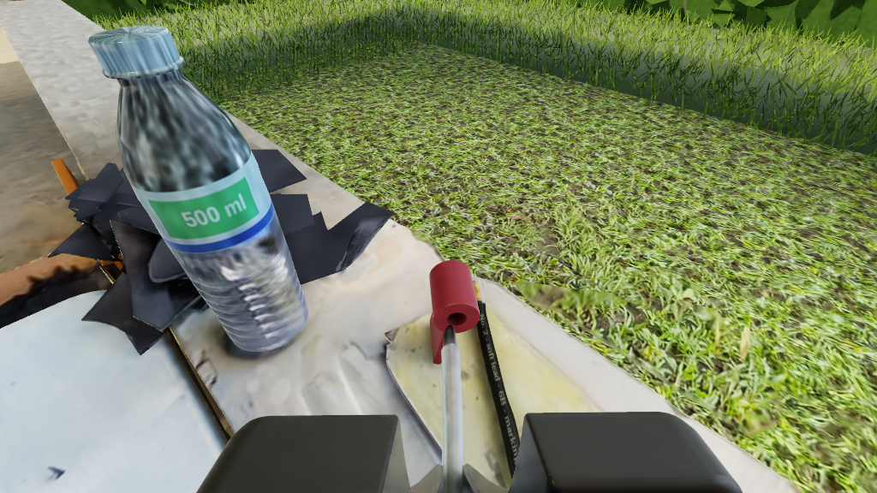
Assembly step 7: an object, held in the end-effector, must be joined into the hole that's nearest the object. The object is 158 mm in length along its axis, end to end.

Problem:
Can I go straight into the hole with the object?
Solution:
Not yet. Tilt the object's rear end 4° right and 18° farther from the camera, pivoting on its leading end. Shift the object 4.7 mm right. Then guide it straight in.
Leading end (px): (450, 326)
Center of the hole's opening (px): (456, 319)
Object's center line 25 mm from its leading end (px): (450, 354)
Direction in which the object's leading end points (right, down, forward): [0.02, -0.41, 0.91]
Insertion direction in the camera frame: [-0.08, -0.65, 0.75]
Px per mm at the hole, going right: 1.6
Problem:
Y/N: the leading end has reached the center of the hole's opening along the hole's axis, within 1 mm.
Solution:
No
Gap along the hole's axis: 5.1 mm
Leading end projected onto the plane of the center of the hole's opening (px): (449, 320)
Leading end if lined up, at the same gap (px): (457, 326)
